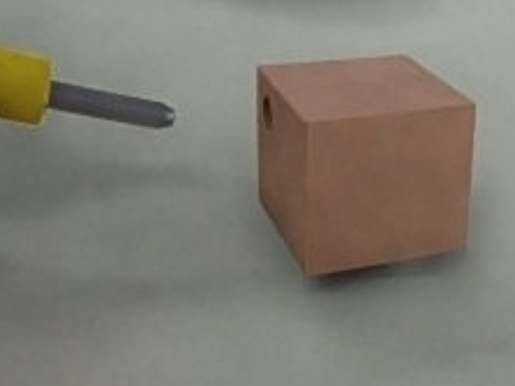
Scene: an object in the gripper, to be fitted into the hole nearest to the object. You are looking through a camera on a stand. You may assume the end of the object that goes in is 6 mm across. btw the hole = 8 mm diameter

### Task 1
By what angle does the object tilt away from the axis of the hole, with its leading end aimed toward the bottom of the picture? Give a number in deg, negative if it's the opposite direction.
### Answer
14
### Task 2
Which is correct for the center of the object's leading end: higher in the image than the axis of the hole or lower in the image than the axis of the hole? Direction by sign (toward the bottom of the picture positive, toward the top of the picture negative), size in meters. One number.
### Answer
0.000
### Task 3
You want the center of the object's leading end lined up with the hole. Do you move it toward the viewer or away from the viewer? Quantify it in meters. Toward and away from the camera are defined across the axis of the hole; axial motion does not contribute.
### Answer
0.000 m
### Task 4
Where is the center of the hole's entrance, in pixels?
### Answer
[267, 113]
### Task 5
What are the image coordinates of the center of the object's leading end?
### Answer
[173, 118]
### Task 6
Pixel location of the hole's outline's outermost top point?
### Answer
[265, 95]
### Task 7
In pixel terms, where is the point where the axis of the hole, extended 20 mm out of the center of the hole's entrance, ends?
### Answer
[179, 119]
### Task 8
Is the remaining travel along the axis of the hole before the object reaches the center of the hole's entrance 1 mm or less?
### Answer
No
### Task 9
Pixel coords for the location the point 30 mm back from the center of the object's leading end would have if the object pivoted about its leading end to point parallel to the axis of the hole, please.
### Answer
[35, 126]
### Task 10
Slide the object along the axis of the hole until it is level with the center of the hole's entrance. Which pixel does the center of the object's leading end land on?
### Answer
[266, 111]
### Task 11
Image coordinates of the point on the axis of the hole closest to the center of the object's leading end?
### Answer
[173, 120]
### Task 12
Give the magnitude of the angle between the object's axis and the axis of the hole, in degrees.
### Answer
15°
